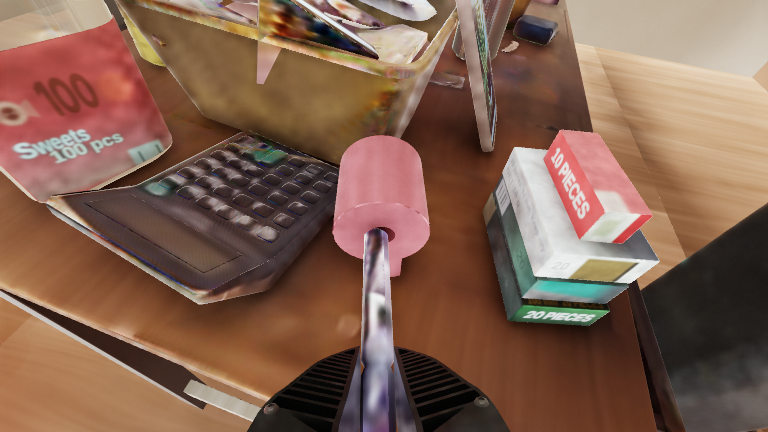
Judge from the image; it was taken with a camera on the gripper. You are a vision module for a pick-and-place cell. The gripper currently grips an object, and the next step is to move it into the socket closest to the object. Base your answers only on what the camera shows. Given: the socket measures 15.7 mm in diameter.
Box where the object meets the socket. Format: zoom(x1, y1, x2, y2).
zoom(320, 200, 450, 330)
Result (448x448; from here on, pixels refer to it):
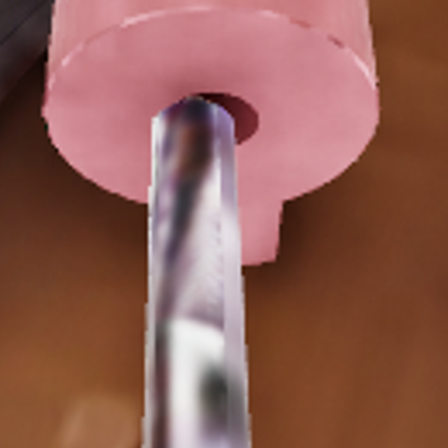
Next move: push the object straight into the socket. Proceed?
No. Move the object 3.0 mm right and 4.5 mm away from the camera. Then slide it straight in.
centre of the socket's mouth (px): (211, 122)
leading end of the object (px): (193, 114)
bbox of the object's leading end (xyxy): [159, 92, 227, 135]
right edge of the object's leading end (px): (227, 113)
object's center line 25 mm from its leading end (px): (194, 247)
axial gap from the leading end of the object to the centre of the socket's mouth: 1.8 mm
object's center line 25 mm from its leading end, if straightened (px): (192, 249)
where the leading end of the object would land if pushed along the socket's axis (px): (193, 105)
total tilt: 1.3°
